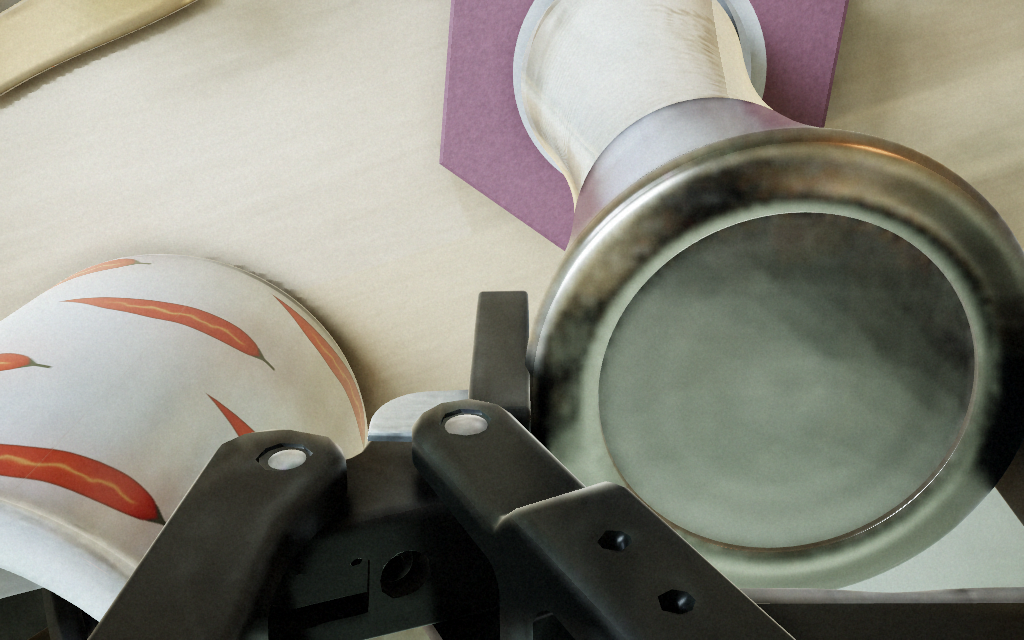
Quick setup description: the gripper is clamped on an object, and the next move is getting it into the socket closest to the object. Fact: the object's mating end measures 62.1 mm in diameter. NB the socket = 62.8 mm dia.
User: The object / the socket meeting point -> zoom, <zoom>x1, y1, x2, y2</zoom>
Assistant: <zoom>350, 0, 940, 590</zoom>
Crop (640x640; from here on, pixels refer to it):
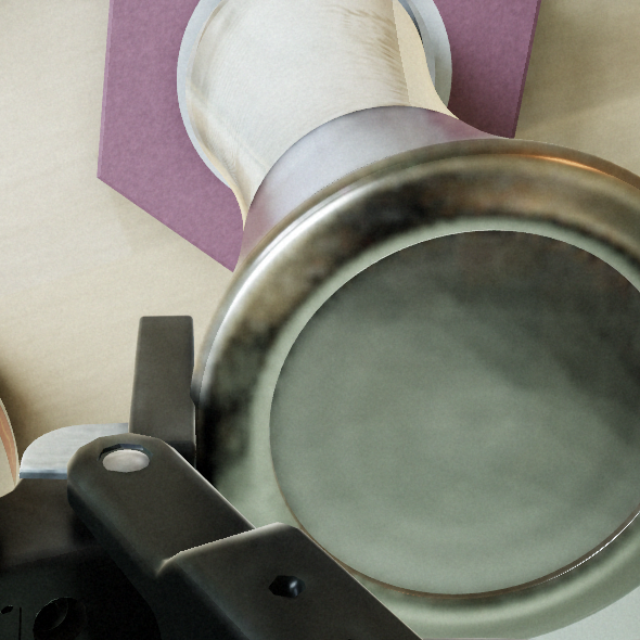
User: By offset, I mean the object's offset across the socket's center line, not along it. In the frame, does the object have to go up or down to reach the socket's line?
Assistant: It has to go up in the frame.
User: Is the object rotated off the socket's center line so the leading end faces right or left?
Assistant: left
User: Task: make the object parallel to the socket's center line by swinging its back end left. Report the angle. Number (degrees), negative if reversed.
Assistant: 2.3
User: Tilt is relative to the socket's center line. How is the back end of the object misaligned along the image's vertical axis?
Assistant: Tilted down
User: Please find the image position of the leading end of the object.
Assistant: [305, 87]
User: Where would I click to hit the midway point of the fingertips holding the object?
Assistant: [416, 361]
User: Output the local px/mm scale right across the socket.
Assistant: 3.9
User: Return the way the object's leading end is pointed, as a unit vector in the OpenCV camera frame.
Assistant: [0.00, -0.40, 0.92]
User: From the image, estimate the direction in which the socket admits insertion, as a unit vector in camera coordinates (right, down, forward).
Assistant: [0.04, -0.35, 0.93]
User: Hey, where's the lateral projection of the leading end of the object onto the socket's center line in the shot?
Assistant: [314, 82]
